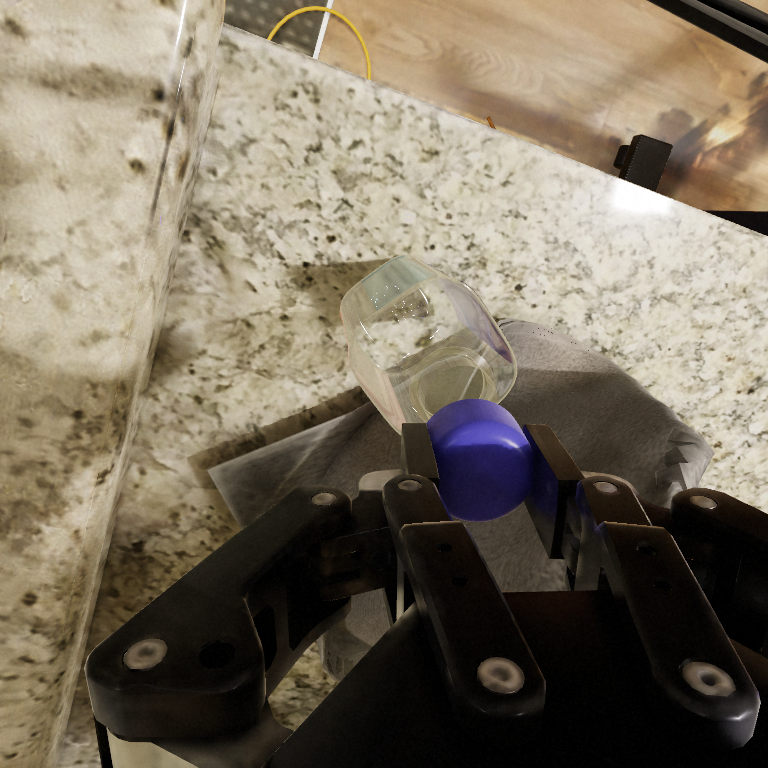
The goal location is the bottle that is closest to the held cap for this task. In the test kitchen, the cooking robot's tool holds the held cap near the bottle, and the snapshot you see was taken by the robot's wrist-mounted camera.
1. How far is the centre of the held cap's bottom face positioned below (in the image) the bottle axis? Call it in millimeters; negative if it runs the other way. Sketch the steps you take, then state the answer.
Leading end at (470, 447), bottle at (461, 401)
Gap along the axis ≈ 26.9 mm
Pushed straight on, it lands at (451, 415)
Its miss has a component of 13.9 px down in the image
Scale that way ≈ 2.75 px/mm
Offset = 13.9 / 2.75 = 5.1 mm
Final answer: 5.1
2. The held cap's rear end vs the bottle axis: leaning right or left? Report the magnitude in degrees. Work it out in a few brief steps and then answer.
Leading end at (470, 447)
20 mm back along its center line: (483, 478)
If it were straight, that would be at (488, 477)
The difference has a component of 4.9 px left
At about 3.66 px/mm, that's 4.9 / 3.66 = 1.3 mm
Its rear end leans asin(1.3 / 20) = 4° that way, so its leading end points right
Final answer: 4° left
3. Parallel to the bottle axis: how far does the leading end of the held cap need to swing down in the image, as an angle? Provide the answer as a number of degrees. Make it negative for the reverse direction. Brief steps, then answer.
Leading end at (470, 447)
20 mm back along its center line: (483, 478)
If it were straight, that would be at (488, 477)
The difference has a component of 1.5 px down in the image
At about 3.39 px/mm, that's 1.5 / 3.39 = 0.4 mm
Its rear end leans asin(0.4 / 20) = 1° that way, so its leading end points up in the image
Final answer: 1
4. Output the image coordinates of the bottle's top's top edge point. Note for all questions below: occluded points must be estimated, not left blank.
(462, 365)
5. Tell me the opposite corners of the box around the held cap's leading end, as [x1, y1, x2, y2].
[418, 398, 521, 493]
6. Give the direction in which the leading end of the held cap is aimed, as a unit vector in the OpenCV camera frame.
[-0.03, -0.32, 0.95]
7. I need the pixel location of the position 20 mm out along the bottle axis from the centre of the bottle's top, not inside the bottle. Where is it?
(475, 422)
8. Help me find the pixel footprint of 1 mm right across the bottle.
2.9
